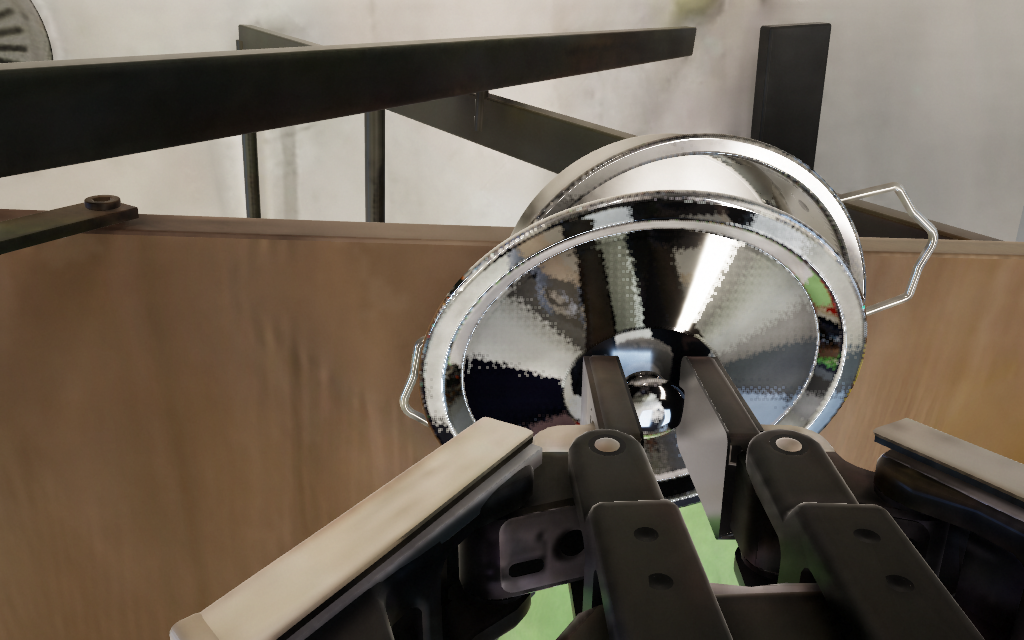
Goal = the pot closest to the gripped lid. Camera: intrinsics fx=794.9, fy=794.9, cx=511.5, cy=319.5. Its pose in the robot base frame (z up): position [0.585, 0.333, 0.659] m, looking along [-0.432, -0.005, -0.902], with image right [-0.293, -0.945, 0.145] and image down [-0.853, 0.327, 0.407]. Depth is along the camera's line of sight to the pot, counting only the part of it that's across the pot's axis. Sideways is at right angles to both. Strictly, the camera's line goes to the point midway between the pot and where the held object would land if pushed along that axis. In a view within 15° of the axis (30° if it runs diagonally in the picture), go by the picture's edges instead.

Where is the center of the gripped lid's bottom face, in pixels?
(638, 373)
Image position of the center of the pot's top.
(683, 330)
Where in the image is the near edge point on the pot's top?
(577, 177)
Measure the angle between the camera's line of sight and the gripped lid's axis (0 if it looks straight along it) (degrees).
46
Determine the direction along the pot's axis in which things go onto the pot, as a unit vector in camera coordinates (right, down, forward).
[-0.15, -0.41, 0.90]
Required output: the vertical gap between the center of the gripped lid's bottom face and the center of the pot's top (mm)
22.8
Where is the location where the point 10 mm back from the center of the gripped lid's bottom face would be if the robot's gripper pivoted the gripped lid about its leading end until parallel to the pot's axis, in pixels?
(652, 395)
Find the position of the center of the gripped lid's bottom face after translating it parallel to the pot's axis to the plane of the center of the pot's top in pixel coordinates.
(612, 331)
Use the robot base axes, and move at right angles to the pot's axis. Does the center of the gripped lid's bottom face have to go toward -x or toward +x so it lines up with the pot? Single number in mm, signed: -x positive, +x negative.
6.4
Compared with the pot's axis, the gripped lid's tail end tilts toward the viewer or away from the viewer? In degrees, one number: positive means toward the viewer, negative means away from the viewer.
-11
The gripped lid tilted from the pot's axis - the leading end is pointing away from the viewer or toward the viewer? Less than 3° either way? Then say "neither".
Toward
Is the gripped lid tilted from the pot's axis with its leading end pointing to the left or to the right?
Right
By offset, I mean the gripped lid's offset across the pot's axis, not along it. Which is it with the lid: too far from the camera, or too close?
Too close to the camera, 11.5 mm.
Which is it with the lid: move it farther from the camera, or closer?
Move it farther from the camera, 11.5 mm.
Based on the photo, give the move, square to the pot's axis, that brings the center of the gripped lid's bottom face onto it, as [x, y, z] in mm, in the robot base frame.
[-6.4, -17.5, 0.0]
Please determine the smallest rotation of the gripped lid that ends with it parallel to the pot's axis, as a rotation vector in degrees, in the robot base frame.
[10, 14, 0]
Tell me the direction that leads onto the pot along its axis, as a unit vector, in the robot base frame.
[0.00, 0.00, -1.00]
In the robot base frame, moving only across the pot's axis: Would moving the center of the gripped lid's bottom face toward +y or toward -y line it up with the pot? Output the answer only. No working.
-y
